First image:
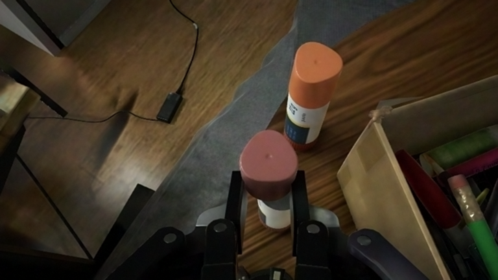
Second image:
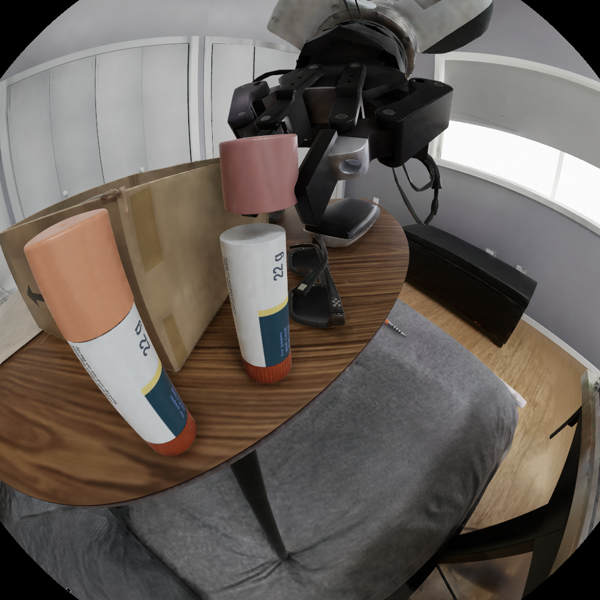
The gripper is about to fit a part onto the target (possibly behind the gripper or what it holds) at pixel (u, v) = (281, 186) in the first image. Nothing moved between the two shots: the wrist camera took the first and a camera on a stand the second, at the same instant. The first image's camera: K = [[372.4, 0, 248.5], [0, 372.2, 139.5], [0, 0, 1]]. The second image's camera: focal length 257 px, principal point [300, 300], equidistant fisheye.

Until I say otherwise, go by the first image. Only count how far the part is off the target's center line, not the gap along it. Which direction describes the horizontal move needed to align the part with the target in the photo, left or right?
Right

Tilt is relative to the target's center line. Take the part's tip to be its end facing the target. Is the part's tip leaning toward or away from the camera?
It's leaning toward the camera.

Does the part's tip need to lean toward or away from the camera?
It needs to lean away from the camera.

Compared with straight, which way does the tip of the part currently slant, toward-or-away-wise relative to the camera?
Toward the camera

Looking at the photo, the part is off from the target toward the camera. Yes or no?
No

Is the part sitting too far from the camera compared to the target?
Yes

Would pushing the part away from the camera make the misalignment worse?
Yes
